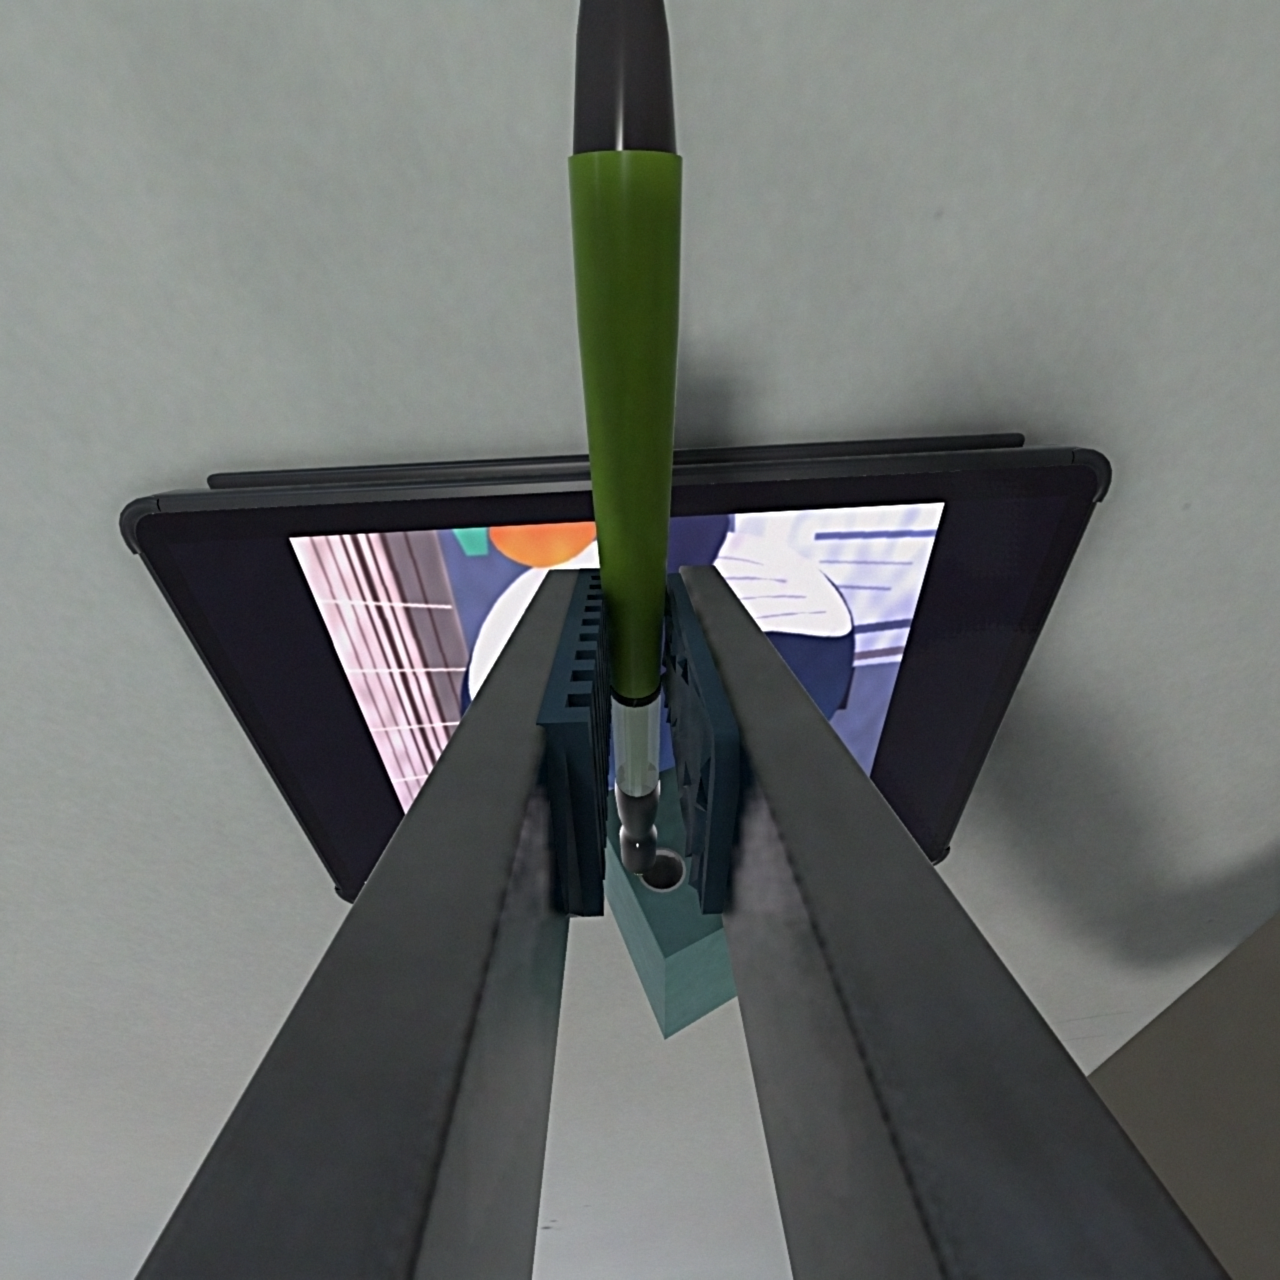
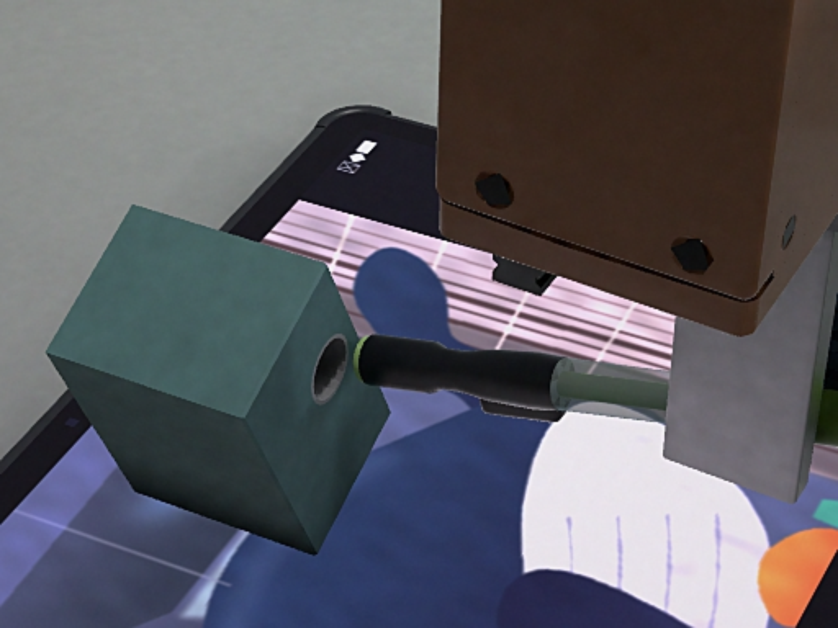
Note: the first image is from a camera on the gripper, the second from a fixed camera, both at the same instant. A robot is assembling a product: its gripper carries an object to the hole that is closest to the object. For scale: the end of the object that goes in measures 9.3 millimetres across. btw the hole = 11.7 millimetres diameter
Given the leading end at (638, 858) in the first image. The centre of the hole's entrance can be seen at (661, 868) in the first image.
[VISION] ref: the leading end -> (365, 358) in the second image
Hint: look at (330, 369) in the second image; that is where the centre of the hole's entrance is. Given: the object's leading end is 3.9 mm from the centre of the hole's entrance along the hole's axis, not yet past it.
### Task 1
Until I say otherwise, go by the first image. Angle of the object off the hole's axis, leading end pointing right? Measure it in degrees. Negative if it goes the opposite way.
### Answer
-1
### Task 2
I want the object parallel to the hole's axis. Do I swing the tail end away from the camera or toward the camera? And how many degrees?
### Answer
13° away
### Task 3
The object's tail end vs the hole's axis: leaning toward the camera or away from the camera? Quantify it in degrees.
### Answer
13° toward
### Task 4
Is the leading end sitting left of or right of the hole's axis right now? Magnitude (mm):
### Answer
6.2 mm left
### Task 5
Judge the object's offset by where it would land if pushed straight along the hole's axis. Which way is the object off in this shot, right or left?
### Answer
It's off to the left.
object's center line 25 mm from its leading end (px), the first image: (637, 812)
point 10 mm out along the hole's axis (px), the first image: (661, 844)
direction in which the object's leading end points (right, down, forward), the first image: [0.01, 0.75, 0.66]
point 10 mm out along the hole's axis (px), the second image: (378, 384)
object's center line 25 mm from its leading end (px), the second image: (485, 374)
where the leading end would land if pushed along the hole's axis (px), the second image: (346, 352)
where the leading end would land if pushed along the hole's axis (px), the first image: (639, 867)
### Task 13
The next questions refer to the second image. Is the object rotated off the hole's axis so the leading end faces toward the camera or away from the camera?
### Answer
away
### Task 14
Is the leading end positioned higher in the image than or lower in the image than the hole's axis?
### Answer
higher
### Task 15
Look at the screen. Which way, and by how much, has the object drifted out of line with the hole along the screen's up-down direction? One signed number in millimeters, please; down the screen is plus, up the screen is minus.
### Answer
-3.7 mm
